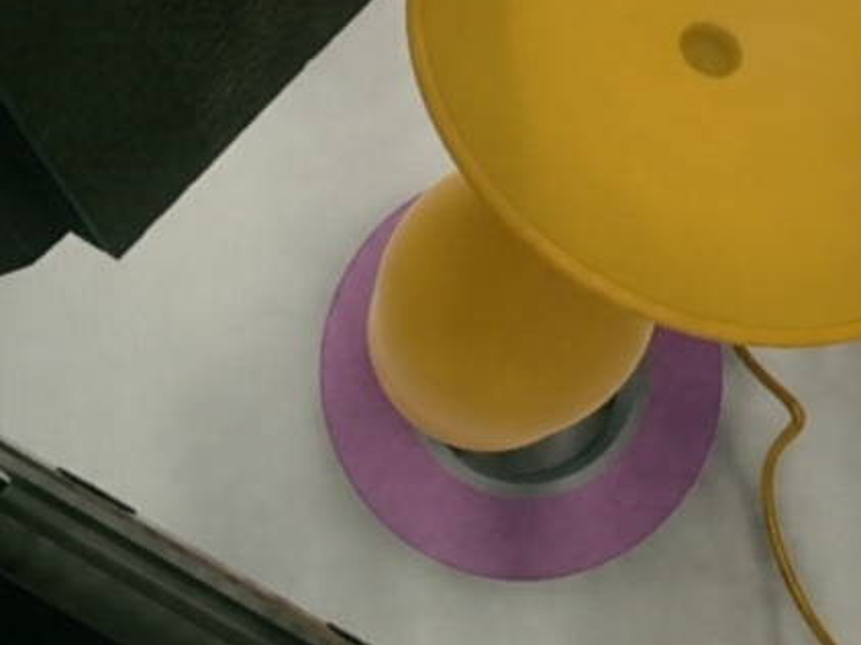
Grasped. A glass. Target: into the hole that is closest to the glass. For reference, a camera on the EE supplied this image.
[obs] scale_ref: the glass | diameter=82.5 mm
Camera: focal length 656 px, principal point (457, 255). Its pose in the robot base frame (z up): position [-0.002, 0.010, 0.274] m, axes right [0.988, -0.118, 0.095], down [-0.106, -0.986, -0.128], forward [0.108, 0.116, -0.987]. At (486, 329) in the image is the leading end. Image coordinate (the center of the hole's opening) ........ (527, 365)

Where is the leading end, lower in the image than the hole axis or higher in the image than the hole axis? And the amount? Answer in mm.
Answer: 13.1 mm higher
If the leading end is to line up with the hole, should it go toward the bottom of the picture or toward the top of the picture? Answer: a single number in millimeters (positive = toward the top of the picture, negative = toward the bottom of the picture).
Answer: -13.1
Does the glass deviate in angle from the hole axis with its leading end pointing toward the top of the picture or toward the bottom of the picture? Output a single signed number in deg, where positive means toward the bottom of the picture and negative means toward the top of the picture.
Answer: 11
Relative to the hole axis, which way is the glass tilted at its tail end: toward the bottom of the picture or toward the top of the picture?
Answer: Up
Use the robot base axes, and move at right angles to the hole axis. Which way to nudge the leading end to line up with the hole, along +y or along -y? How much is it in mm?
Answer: 14.9 mm -y
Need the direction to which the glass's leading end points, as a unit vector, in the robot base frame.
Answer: [-0.06, -0.19, -0.98]
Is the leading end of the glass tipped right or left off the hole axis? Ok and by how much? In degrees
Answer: 2° left
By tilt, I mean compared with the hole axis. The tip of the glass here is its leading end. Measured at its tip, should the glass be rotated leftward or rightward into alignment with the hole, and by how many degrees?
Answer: Rightward, 2°
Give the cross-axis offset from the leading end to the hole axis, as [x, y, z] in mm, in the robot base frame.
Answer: [14.6, -14.9, 0.0]
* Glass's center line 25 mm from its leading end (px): (499, 312)
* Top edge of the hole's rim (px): (525, 251)
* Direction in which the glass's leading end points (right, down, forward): [-0.13, 0.32, 0.94]
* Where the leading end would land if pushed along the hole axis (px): (482, 329)
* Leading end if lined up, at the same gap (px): (532, 366)
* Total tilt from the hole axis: 11°
